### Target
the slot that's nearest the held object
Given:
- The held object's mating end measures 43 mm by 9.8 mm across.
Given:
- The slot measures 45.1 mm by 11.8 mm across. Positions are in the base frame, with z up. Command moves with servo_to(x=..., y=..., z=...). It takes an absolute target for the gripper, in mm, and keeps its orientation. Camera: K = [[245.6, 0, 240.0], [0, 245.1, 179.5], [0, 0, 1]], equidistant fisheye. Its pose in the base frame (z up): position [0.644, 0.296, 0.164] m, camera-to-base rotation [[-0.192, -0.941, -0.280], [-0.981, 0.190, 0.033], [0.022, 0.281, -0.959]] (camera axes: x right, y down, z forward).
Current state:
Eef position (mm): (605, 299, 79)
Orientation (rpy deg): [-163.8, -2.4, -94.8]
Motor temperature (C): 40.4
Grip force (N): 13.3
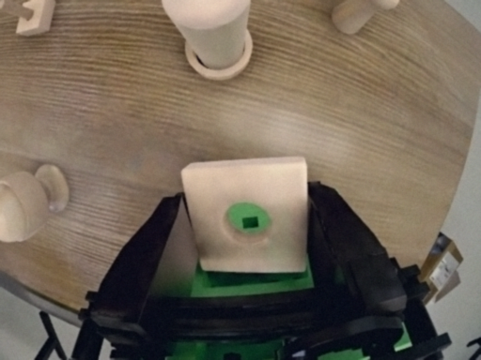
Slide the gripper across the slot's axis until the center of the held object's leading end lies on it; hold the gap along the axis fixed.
servo_to(x=605, y=299, z=79)
